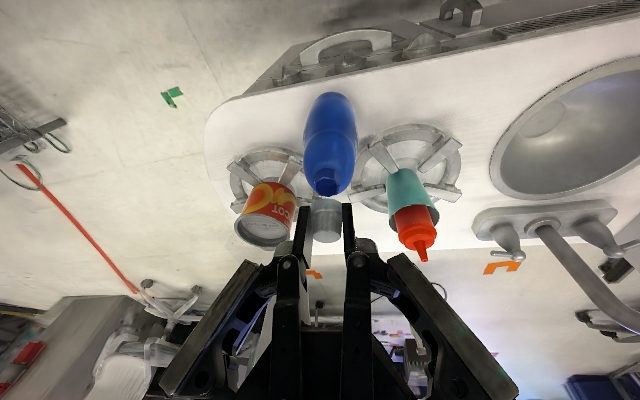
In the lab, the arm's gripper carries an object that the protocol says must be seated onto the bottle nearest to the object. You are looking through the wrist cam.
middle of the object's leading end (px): [327, 208]
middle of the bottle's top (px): [326, 187]
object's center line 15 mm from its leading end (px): [326, 226]
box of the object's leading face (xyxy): [310, 197, 344, 217]
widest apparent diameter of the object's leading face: 34 px
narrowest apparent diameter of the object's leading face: 19 px
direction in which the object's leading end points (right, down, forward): [0.04, -0.80, 0.59]
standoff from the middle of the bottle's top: 10.8 mm
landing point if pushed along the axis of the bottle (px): [328, 198]
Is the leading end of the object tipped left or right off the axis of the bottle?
left
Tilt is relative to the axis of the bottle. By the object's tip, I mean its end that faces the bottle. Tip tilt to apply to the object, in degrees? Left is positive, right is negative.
-3°
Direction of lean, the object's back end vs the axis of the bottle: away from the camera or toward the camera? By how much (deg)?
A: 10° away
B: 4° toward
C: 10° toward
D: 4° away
A
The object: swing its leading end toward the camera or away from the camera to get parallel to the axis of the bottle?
away
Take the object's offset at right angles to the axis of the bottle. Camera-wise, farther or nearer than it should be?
Farther
